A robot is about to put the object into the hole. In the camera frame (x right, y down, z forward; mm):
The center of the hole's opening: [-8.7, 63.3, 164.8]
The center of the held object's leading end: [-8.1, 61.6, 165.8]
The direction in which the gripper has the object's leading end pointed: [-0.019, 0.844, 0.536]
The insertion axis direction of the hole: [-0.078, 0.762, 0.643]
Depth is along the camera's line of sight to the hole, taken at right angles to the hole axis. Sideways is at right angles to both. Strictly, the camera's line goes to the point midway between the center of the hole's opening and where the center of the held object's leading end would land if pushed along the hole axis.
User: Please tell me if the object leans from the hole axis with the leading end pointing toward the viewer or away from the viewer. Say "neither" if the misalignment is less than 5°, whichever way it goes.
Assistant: Toward
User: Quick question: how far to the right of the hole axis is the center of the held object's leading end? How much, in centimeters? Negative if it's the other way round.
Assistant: 0.0
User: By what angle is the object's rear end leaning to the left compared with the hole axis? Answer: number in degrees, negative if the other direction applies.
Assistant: 4
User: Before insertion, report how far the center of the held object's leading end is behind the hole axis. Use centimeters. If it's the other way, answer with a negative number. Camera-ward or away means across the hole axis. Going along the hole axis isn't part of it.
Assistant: 0.2
